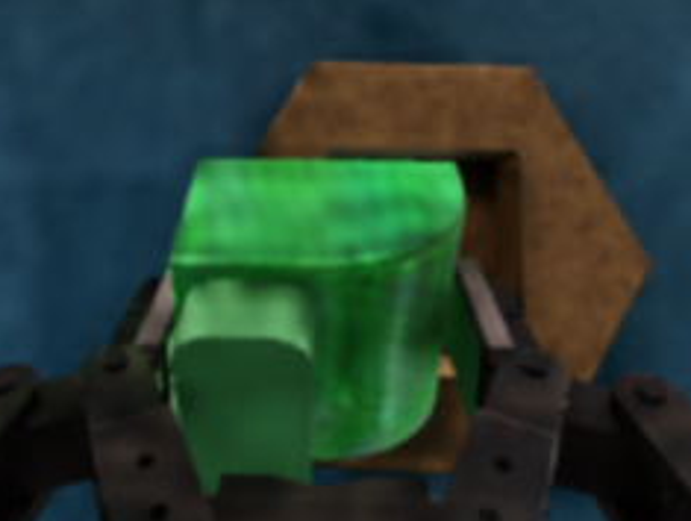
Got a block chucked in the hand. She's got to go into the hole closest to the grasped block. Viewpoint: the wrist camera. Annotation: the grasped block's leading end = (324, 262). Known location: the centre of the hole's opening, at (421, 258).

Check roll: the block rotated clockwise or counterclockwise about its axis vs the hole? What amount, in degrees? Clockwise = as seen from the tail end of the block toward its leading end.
0 degrees
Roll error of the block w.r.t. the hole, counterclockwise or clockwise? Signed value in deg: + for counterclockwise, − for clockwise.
0
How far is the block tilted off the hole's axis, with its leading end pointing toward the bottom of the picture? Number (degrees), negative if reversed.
-39
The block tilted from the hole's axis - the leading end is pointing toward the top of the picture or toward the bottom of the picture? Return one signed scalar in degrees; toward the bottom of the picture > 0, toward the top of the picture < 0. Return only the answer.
-39
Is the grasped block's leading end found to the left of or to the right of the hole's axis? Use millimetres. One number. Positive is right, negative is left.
-30
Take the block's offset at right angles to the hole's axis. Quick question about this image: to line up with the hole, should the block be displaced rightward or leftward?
It should be displaced rightward.
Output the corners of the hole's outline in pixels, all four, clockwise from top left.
(322, 144), (520, 150), (525, 378), (316, 371)
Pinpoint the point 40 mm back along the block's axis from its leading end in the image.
(323, 397)
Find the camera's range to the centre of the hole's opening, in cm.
20.6 cm
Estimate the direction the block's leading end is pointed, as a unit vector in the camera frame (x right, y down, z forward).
[0.02, -0.50, 0.87]
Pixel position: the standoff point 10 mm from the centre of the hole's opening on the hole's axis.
(426, 260)
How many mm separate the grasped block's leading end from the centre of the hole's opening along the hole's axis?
Hard to tell when looking along the axis: about 18 to 40 mm. A side view would settle it.
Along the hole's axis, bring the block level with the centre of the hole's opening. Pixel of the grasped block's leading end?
(324, 256)
